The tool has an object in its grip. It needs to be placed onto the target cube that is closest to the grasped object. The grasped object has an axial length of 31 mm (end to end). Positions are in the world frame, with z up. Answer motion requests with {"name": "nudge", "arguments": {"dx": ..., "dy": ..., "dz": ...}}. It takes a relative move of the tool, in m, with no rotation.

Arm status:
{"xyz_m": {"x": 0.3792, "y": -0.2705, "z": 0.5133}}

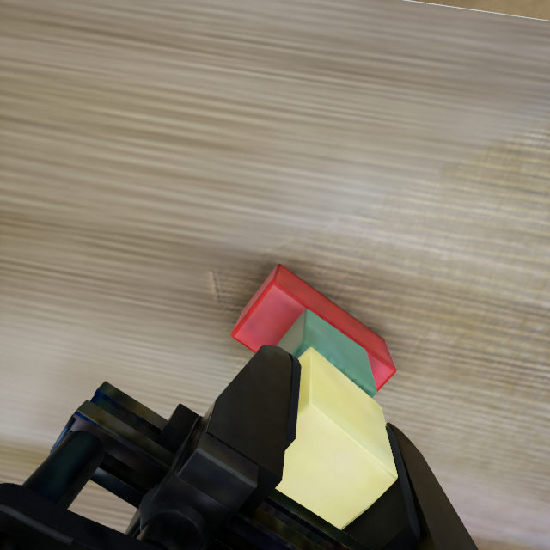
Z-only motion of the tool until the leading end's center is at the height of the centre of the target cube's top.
{"name": "nudge", "arguments": {"dx": 0.0000, "dy": 0.0000, "dz": -0.0052}}
